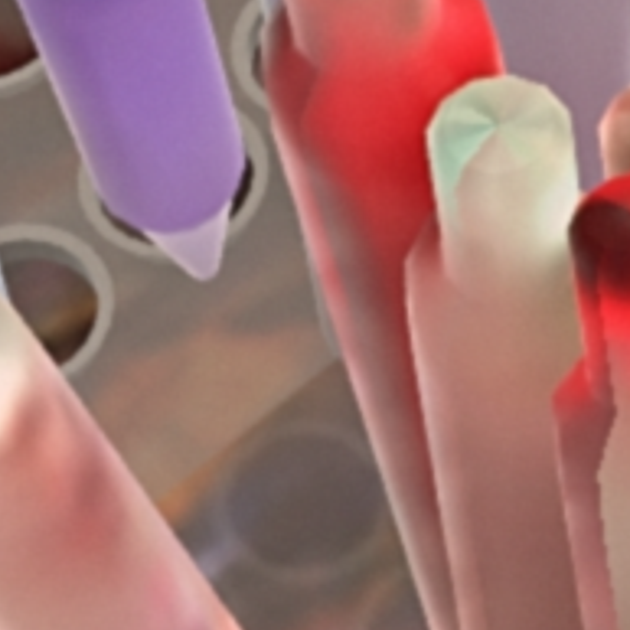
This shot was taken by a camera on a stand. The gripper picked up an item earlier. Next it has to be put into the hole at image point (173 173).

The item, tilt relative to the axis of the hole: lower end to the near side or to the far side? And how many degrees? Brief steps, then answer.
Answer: Lower end at (206, 274)
30 mm back along its center line: (133, 59)
If it were straight, that would be at (141, 43)
The difference has a component of 12.9 px to the near side
At about 12.79 px/mm, that's 12.9 / 12.79 = 1.0 mm
Its rear end leans asin(1.0 / 30) = 2° that way, so its lower end points to the far side
=> 2° to the far side

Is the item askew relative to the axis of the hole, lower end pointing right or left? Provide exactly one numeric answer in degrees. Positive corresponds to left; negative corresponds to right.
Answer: -2

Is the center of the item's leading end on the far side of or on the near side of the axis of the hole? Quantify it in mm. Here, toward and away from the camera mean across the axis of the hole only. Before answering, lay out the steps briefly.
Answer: Lower end at (206, 274), hole at (173, 173)
Gap along the axis ≈ 1.4 mm
Pushed straight in, it lands at (209, 284)
Its miss has a component of 115.9 px to the near side
Scale that way ≈ 11.98 px/mm
Offset = 115.9 / 11.98 = 9.7 mm
=> 9.7 mm to the near side

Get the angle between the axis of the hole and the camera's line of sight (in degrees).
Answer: 32
